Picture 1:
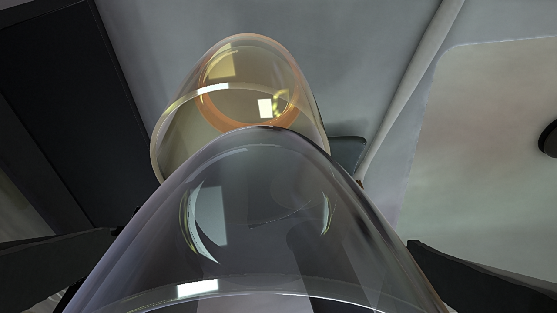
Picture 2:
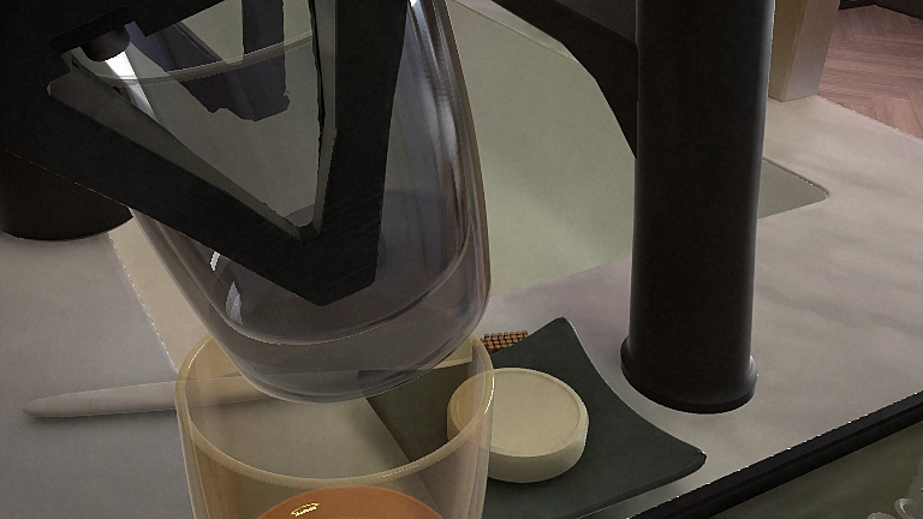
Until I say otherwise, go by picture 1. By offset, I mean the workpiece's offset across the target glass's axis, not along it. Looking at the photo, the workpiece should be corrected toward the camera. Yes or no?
Yes
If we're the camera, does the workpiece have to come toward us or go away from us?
toward us
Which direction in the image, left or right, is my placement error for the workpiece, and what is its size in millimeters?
Right, 9 mm
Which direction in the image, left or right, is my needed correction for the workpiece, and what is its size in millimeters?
Left, 9 mm
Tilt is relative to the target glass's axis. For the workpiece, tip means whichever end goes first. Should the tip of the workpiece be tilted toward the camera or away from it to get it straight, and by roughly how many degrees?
Toward the camera, 16°
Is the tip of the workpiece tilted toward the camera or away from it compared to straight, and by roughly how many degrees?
Away from the camera, 16°
